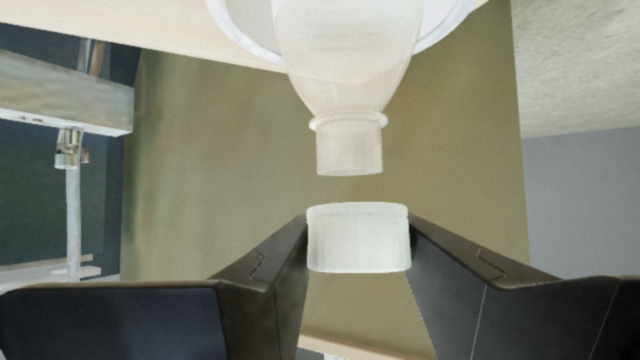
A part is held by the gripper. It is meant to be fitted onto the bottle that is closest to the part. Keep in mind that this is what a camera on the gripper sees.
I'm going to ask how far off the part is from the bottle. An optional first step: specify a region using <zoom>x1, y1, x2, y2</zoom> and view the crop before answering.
<zoom>270, 120, 480, 330</zoom>
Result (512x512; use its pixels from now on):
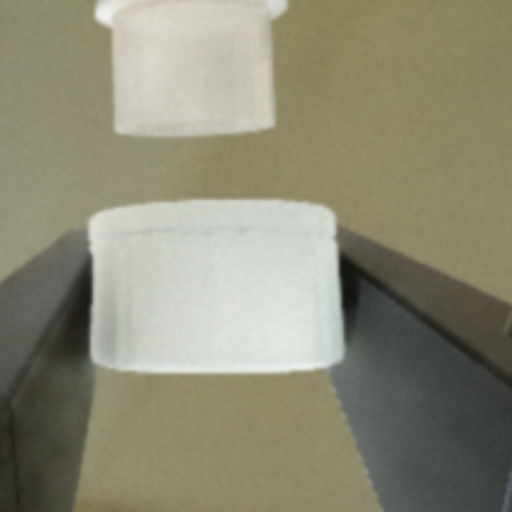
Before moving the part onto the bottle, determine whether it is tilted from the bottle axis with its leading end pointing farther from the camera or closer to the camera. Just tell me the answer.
farther
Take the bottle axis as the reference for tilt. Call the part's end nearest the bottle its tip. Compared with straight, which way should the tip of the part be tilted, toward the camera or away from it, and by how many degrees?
Toward the camera, 8°
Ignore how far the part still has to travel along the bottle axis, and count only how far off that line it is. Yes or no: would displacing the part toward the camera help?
No
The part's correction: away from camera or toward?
Away from the camera.
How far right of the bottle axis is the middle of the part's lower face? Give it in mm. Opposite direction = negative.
1.8
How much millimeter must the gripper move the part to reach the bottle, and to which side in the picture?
1.8 mm to the left
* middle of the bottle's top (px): (194, 128)
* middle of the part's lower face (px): (209, 216)
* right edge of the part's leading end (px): (332, 213)
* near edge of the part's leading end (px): (210, 199)
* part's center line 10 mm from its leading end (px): (212, 291)
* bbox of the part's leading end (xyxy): [89, 199, 334, 228]
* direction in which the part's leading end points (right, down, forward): [-0.01, -0.98, 0.21]
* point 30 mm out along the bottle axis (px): (200, 324)
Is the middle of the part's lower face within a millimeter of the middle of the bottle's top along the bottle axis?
no
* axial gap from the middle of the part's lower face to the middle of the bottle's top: 13.4 mm
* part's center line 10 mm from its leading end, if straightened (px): (212, 291)
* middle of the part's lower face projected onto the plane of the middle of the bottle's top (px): (206, 117)
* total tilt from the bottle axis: 8 degrees
